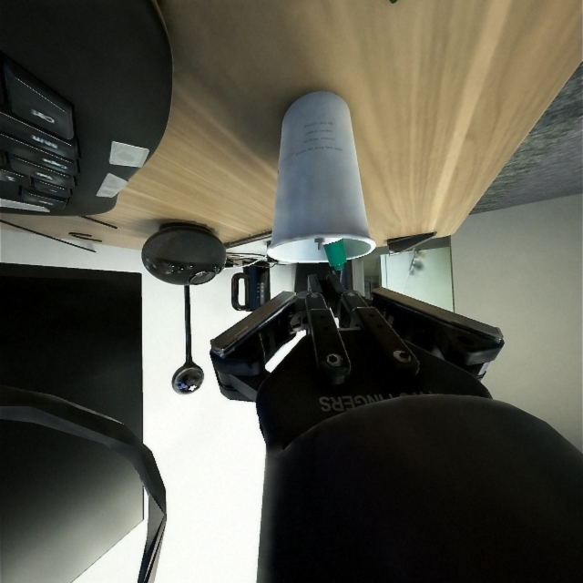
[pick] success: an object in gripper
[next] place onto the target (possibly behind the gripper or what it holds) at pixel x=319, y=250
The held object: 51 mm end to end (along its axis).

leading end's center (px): [320, 280]
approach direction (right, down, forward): [-0.04, -1.00, 0.02]
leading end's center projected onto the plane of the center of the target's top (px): [319, 251]
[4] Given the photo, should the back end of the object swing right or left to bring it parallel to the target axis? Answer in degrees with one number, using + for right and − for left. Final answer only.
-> 0
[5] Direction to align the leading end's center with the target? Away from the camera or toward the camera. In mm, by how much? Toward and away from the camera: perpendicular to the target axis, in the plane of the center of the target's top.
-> Unclear from this view: somewhere between 10.0 mm toward and 6.0 mm away. I'd look again from closer, or from another side.
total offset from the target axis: 3.1 mm
